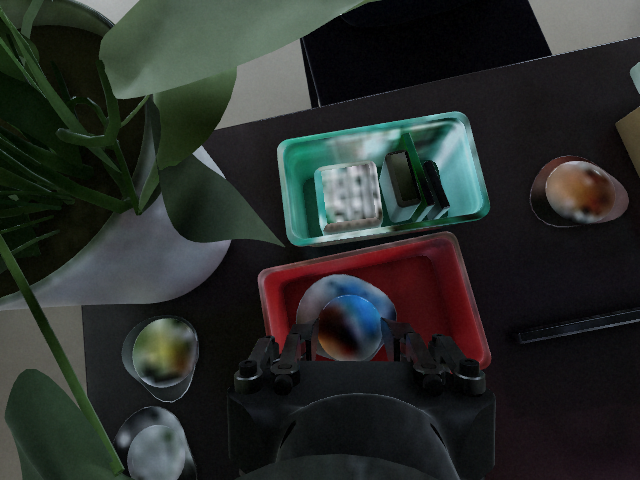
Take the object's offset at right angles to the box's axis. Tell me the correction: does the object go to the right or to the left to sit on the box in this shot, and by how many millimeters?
To the right, 16.0 millimeters
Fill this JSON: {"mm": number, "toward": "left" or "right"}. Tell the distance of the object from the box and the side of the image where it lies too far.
{"mm": 16.0, "toward": "left"}
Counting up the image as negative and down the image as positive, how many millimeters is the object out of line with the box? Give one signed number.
+1.0 mm
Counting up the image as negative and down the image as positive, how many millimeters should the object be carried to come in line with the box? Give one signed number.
-1.0 mm
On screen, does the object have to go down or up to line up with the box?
Up
